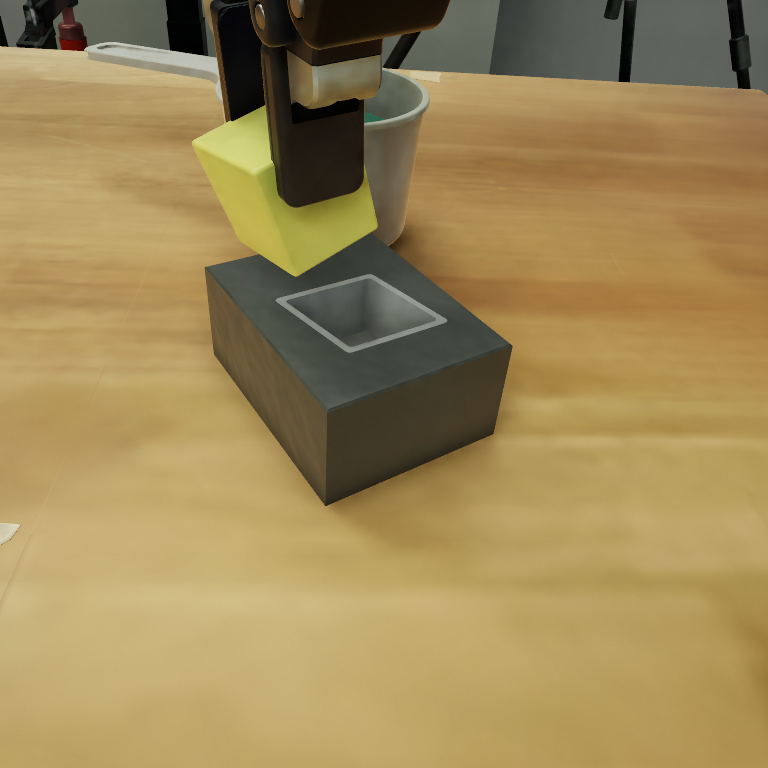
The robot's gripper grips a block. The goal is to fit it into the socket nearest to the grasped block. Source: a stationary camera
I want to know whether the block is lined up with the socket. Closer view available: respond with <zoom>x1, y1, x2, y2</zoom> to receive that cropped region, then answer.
<zoom>110, 80, 510, 480</zoom>
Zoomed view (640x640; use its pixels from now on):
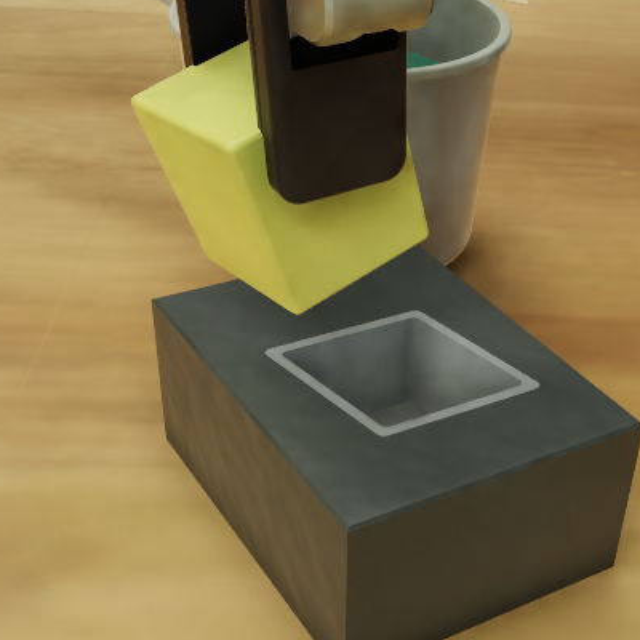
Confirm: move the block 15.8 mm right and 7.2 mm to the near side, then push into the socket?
No. Tilt the block's upper end 16° right and 11° to the far side, pivoting on its bottom. Then make that move, and slide it straight in.
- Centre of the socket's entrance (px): [401, 368]
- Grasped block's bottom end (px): [317, 248]
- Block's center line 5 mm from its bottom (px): [308, 226]
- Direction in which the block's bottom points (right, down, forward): [0.21, 0.62, 0.76]
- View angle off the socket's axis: 57°
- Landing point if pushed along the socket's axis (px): [317, 344]
